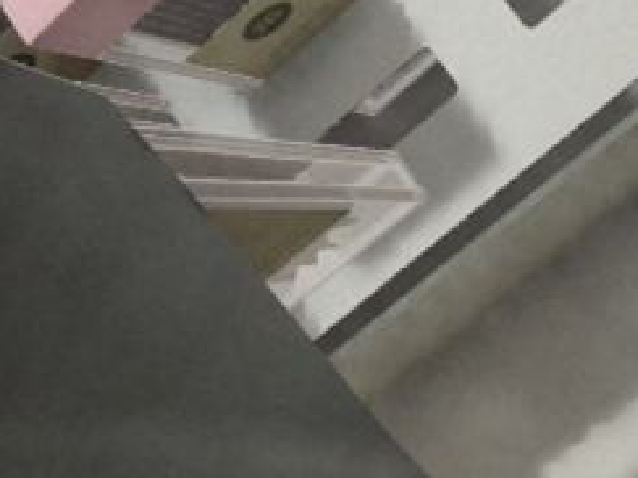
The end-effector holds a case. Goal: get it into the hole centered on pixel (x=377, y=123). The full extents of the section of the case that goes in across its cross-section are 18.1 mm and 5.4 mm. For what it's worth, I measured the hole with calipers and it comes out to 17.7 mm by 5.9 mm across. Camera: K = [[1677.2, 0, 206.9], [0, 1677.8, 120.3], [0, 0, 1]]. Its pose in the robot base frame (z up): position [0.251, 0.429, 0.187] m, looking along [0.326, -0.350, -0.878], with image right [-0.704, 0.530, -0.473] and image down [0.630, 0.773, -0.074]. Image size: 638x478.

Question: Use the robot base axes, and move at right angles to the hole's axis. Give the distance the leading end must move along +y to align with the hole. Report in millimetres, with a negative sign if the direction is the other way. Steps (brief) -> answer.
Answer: Move down in the image ≈ -10.7 mm, along [0.70, 0.72, 0.00]
Move farther from the camera ≈ 4.9 mm, along [0.72, -0.70, 0.00]
y: -10.7 × 0.72 + 4.9 × -0.7 = -11.1 mm
Answer: -11.1
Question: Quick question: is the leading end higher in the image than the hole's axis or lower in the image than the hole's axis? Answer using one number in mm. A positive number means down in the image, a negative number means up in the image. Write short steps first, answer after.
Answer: Leading end at (337,236), hole at (377,123)
Gap along the axis ≈ 17.6 mm
Pushed straight in, it lands at (411,238)
Its miss has a component of 110.1 px down in the image
Scale that way ≈ 10.26 px/mm
Offset = 110.1 / 10.26 = 10.7 mm
Answer: 10.7
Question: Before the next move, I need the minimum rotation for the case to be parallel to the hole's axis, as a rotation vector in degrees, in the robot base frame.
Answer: [2, 0, 0]
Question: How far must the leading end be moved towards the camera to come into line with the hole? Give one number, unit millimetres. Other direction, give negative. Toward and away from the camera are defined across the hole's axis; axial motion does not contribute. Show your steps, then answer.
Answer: Leading end at (337,236), hole at (377,123)
Gap along the axis ≈ 17.6 mm
Pushed straight in, it lands at (411,238)
Its miss has a component of 46.5 px closer to the camera
Scale that way ≈ 9.56 px/mm
Offset = 46.5 / 9.56 = 4.9 mm
Answer: -4.9
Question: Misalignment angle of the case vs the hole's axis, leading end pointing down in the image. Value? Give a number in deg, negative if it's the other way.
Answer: -1
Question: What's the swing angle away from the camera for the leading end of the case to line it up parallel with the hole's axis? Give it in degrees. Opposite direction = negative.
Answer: -1
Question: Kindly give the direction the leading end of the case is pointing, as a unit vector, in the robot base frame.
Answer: [0.00, -0.03, -1.00]
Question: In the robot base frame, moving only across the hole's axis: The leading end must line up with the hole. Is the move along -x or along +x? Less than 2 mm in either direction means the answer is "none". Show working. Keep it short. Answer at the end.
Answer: Move down in the image ≈ -10.7 mm, along [0.70, 0.72, 0.00]
Move farther from the camera ≈ 4.9 mm, along [0.72, -0.70, 0.00]
x: -10.7 × 0.7 + 4.9 × 0.72 = -4.0 mm
Answer: -x
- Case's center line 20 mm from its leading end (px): (237,239)
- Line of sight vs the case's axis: 23 degrees
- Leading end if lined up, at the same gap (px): (301,109)
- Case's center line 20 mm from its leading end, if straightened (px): (232,232)
